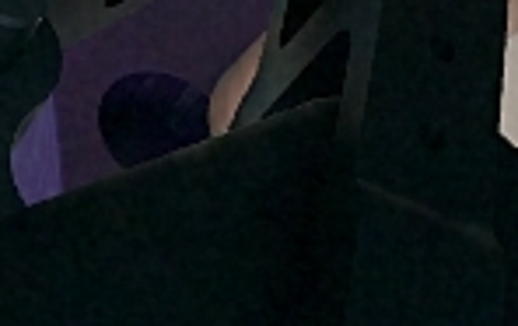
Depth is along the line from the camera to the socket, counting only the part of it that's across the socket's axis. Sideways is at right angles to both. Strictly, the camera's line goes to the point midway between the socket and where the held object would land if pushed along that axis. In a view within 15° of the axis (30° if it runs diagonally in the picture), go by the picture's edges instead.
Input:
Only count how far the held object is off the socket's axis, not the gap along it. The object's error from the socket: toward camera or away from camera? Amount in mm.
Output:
Away from camera, 12.7 mm.

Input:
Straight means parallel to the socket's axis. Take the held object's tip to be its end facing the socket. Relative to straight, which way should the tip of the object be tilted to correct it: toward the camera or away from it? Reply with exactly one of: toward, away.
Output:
toward

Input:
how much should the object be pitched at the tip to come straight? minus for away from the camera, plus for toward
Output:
+19.0°

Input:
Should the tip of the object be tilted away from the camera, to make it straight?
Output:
No

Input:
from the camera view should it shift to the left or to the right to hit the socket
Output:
to the left

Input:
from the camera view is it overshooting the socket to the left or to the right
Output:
to the right

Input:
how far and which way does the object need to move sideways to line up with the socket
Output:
15.3 mm left
